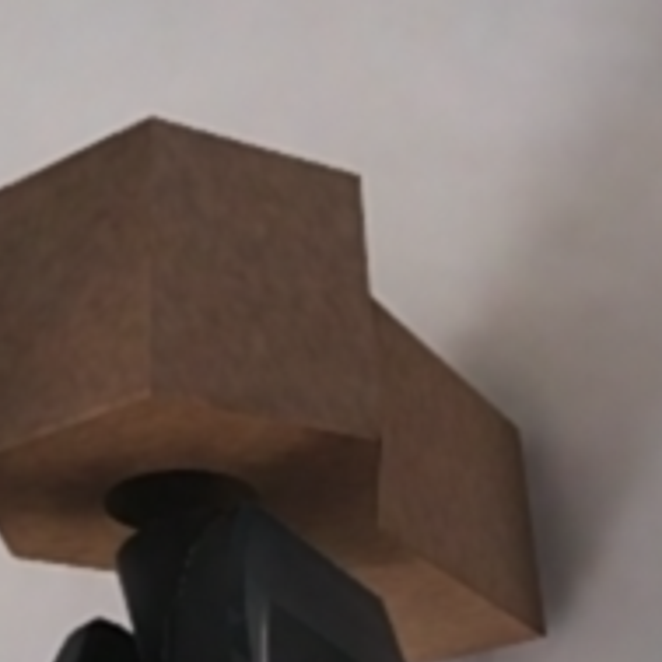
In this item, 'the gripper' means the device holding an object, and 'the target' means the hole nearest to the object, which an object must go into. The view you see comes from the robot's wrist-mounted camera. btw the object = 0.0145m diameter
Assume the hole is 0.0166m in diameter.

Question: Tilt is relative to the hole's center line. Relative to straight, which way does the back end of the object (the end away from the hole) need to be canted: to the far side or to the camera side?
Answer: Far side

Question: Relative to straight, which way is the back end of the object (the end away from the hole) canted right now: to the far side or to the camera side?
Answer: Camera side

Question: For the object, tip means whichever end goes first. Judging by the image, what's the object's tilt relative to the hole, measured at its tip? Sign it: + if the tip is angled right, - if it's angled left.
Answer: -14.8°
